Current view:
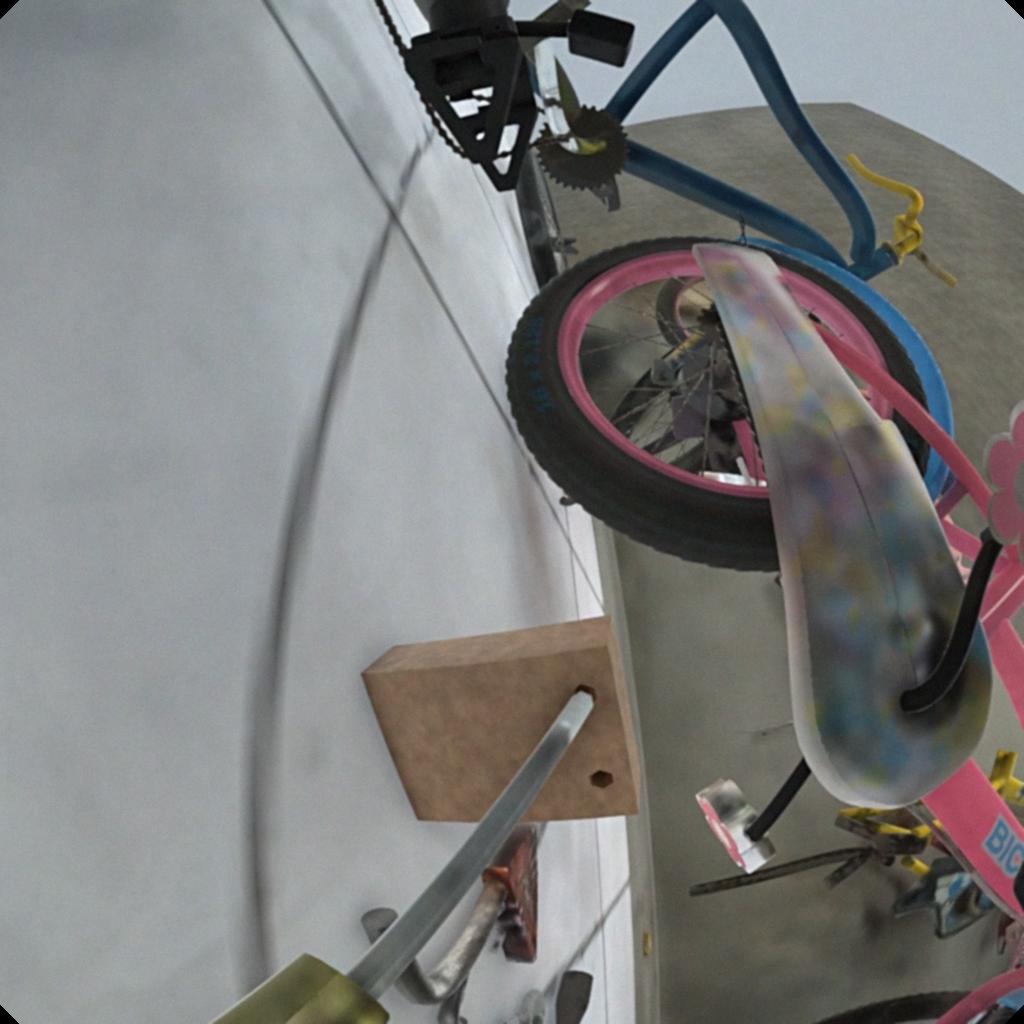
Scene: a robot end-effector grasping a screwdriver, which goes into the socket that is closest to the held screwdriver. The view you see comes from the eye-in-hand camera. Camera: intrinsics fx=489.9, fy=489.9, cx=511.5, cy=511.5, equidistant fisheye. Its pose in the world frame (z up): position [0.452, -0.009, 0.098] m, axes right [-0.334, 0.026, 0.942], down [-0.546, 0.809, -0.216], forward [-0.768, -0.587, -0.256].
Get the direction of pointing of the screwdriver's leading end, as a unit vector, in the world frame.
[-0.73, -0.65, 0.20]
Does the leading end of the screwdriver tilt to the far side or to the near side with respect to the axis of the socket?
near side
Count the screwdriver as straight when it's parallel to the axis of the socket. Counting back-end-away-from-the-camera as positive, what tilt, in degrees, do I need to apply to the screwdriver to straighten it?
-4 degrees
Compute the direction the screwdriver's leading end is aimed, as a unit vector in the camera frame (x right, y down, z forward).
[0.42, -0.17, 0.89]
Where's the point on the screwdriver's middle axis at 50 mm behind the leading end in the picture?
(507, 818)
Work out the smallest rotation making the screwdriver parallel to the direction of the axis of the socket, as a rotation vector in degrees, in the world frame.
[8, -9, 0]
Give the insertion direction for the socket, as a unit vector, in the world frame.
[-0.75, -0.66, 0.00]
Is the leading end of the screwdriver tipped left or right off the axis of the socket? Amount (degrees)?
right, 11 degrees
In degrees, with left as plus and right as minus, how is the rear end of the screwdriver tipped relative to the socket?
+11°
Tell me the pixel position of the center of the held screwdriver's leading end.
(583, 700)
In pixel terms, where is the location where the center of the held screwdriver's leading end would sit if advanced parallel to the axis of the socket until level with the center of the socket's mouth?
(584, 695)
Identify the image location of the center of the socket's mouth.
(583, 695)
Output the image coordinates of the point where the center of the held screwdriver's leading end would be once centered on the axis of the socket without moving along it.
(582, 700)
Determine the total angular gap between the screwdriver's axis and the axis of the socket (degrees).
11 degrees
